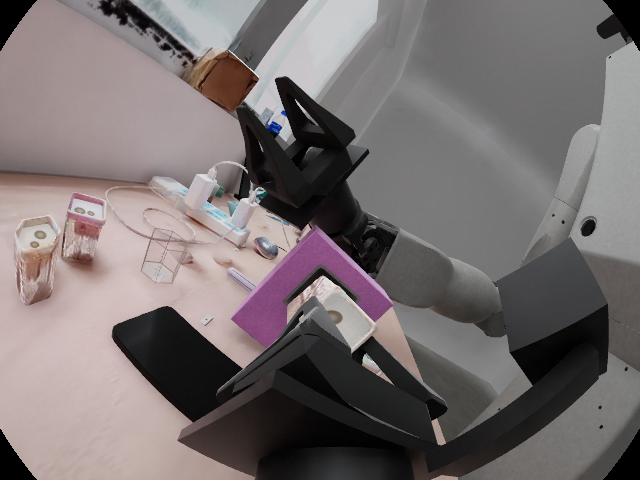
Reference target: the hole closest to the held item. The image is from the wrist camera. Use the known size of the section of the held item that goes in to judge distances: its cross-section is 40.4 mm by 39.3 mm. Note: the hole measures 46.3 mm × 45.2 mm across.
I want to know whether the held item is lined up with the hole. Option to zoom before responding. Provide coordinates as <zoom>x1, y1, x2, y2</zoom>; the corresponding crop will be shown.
<zoom>260, 220, 380, 340</zoom>
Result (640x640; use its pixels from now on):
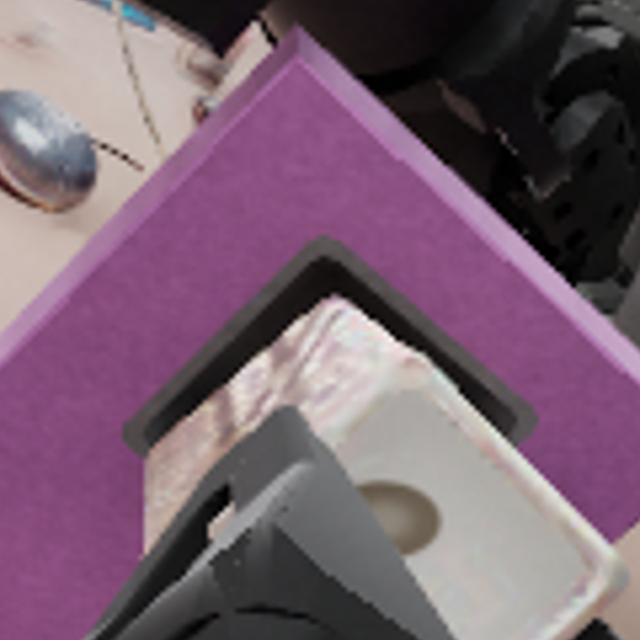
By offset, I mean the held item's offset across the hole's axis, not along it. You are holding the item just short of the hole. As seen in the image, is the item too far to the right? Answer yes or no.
No
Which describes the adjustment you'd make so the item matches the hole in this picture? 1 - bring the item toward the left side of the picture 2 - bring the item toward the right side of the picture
2
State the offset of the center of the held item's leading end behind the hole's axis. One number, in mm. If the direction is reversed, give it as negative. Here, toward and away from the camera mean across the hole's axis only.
-7.4
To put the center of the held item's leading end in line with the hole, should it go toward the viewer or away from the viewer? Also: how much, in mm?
7.4 mm away
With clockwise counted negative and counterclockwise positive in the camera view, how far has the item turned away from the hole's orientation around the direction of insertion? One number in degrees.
-6°
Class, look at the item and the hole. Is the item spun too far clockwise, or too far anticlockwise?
clockwise
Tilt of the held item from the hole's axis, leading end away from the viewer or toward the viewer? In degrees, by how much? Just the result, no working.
6° away
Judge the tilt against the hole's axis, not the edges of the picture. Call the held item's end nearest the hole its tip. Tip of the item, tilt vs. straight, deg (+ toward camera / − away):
-6°
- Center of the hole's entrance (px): (330, 429)
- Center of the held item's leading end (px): (321, 458)
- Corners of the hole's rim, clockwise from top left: (137, 433), (328, 244), (523, 421), (332, 594)
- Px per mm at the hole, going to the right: 6.0
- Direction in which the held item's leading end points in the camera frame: [-0.18, -0.08, 0.98]
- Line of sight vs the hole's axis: 24°
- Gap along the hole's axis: 26.3 mm
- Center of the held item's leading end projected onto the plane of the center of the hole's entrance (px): (319, 389)
